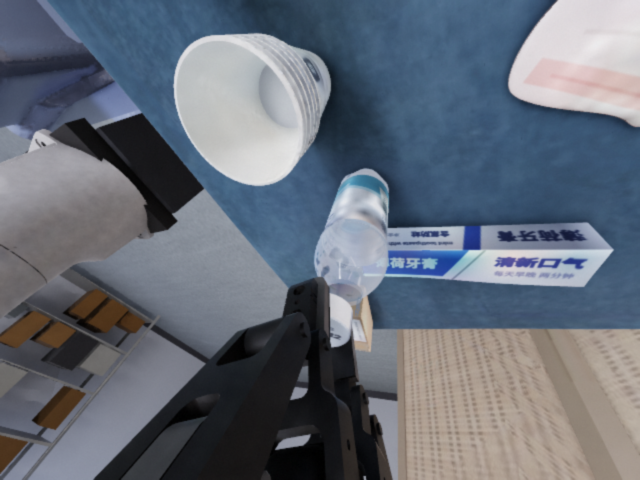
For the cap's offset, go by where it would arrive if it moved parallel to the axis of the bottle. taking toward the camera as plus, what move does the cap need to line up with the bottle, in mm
-11.7 mm
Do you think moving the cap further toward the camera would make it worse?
Yes
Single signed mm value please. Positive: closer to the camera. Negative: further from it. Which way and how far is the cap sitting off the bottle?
11.7
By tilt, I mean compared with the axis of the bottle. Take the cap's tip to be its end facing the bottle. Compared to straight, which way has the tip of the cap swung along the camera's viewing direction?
Away from the camera
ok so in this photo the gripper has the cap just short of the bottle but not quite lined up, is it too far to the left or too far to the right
too far to the left
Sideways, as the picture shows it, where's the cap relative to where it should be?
Too far left
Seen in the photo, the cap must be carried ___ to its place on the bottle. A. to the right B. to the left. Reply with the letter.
A
